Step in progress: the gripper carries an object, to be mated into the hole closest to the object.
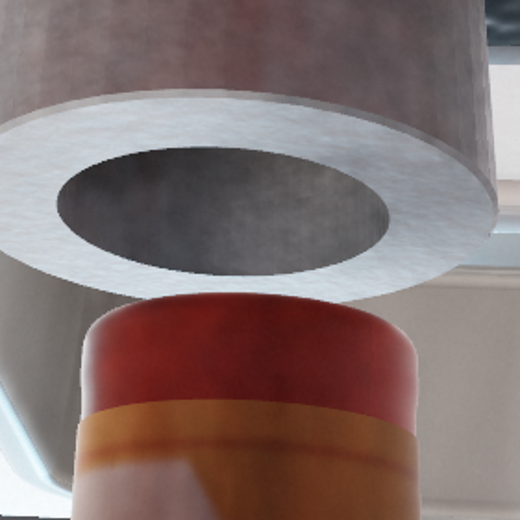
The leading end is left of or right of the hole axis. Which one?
right
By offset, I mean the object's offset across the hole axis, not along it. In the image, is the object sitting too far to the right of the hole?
Yes
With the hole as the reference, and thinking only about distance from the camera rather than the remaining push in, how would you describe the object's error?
Closer to the camera than the target
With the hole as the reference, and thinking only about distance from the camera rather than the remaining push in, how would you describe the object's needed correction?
Further from the camera
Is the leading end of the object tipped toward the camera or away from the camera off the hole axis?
toward
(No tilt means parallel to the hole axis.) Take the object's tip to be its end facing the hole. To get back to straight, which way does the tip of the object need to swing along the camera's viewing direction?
Away from the camera
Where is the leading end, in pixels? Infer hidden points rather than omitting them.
(250, 331)
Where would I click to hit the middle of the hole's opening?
(222, 217)
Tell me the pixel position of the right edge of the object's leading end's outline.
(414, 339)
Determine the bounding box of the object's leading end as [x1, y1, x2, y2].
[89, 282, 412, 373]
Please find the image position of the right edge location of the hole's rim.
(389, 225)
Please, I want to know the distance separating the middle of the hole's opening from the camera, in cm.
17.4 cm
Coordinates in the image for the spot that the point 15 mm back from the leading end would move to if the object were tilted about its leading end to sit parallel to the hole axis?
(245, 486)
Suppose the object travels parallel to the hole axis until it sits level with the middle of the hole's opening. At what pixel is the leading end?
(254, 205)
